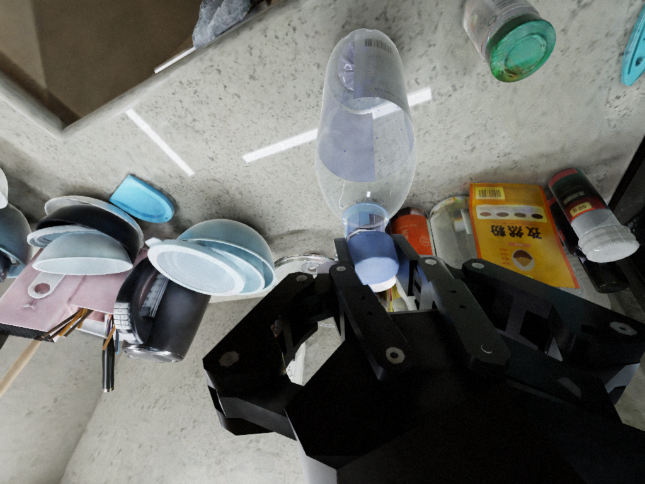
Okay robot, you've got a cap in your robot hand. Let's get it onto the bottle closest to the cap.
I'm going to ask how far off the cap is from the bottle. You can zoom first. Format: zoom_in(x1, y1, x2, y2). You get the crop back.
zoom_in(330, 190, 430, 290)
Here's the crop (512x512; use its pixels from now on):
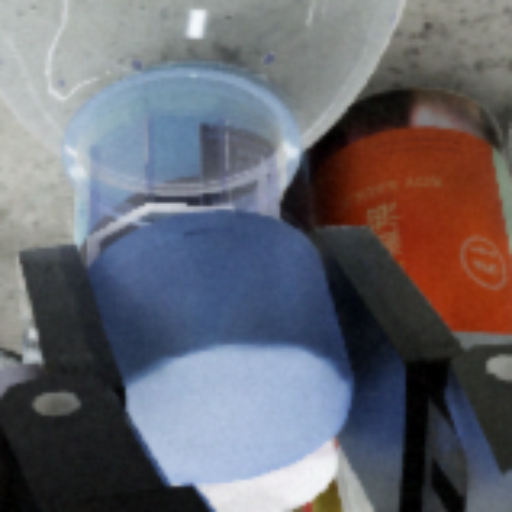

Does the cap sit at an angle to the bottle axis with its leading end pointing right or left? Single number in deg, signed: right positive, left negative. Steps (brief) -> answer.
Leading end at (198, 293)
10 mm back along its center line: (212, 359)
If it were straight, that would be at (199, 363)
The difference has a component of 12.7 px right
At about 8.69 px/mm, that's 12.7 / 8.69 = 1.5 mm
Its rear end leans asin(1.5 / 10) = 9° that way, so its leading end points left
Answer: -9

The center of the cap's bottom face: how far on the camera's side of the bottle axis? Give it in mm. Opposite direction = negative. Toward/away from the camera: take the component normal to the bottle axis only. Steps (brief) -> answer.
Leading end at (198, 293), bottle at (181, 263)
Gap along the axis ≈ 3.6 mm
Pushed straight on, it lands at (197, 269)
Its miss has a component of 6.5 px farther from the camera
Scale that way ≈ 4.8 px/mm
Offset = 6.5 / 4.8 = 1.4 mm
Answer: -1.4

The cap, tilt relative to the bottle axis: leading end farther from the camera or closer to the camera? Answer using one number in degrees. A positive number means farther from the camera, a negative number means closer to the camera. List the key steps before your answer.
Leading end at (198, 293)
10 mm back along its center line: (212, 359)
If it were straight, that would be at (199, 363)
The difference has a component of 3.2 px closer to the camera
At about 4.57 px/mm, that's 3.2 / 4.57 = 0.7 mm
Its rear end leans asin(0.7 / 10) = 4° that way, so its leading end points farther from the camera
Answer: +4

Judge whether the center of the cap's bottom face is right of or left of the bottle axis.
right
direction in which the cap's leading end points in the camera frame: [-0.06, -0.76, 0.65]
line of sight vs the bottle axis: 54°
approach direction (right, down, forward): [0.08, -0.81, 0.58]
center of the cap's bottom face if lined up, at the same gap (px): (181, 287)
